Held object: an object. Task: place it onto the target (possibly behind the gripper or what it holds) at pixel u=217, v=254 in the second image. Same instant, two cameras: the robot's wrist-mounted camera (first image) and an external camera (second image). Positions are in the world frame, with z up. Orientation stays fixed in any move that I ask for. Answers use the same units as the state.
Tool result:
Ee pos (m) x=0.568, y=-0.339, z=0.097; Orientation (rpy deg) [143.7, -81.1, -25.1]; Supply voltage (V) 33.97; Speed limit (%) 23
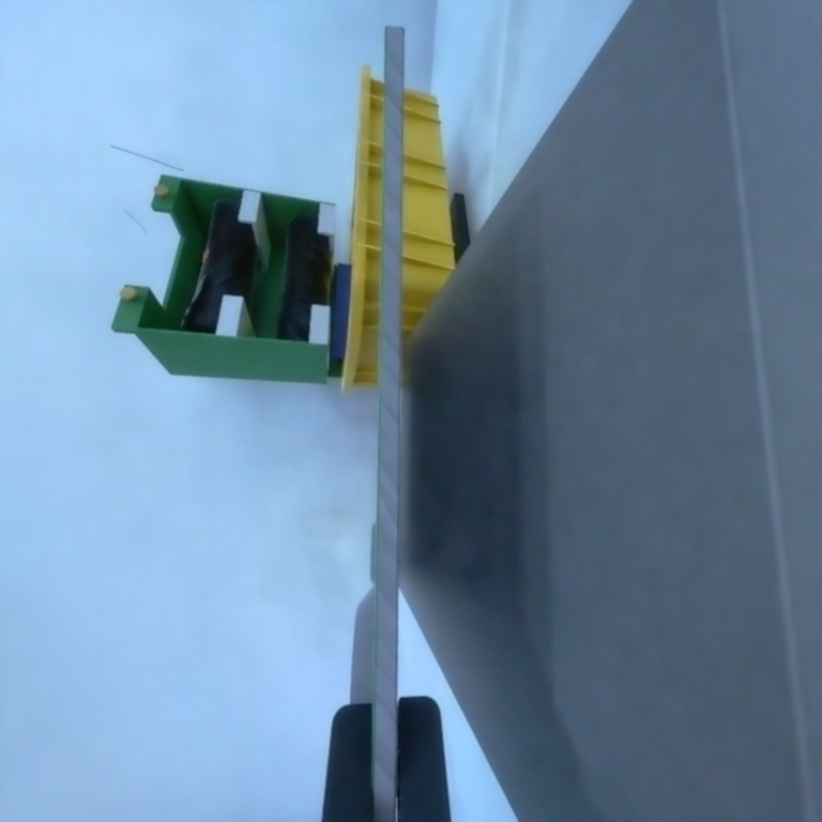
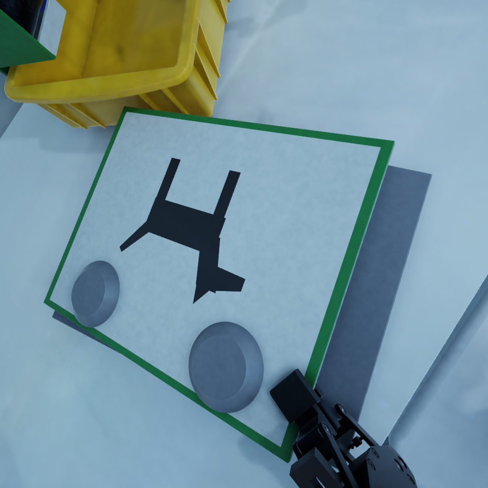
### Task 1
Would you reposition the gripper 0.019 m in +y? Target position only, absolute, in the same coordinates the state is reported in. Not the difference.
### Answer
x=0.568, y=-0.320, z=0.097
